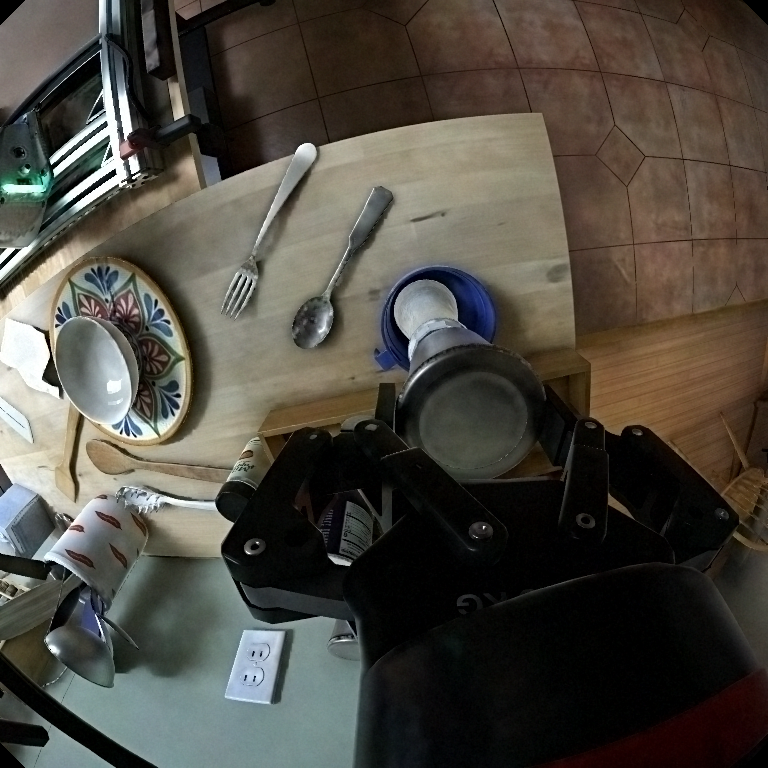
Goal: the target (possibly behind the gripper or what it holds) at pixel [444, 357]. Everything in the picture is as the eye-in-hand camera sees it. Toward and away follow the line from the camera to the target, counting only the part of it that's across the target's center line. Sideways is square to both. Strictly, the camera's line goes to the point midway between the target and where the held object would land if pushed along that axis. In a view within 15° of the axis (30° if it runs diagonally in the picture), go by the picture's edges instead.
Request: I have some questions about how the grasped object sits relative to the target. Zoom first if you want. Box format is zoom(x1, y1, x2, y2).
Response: zoom(350, 290, 540, 480)
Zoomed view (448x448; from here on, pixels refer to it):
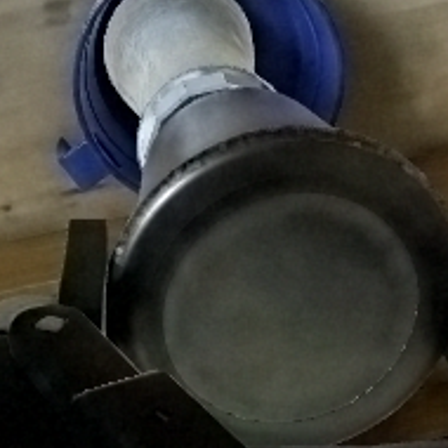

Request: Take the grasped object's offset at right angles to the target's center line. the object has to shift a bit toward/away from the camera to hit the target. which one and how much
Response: away, 7.2 mm

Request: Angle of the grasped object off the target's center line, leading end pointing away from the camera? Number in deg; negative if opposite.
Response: 2
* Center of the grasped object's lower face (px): (242,185)
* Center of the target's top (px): (221,158)
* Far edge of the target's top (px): (247,223)
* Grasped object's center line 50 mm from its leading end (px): (280,280)
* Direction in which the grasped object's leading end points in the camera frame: [0.03, -0.39, 0.92]
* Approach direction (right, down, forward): [0.02, -0.41, 0.91]
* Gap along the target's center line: 39.0 mm
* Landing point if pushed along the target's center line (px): (220,133)
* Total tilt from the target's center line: 2°
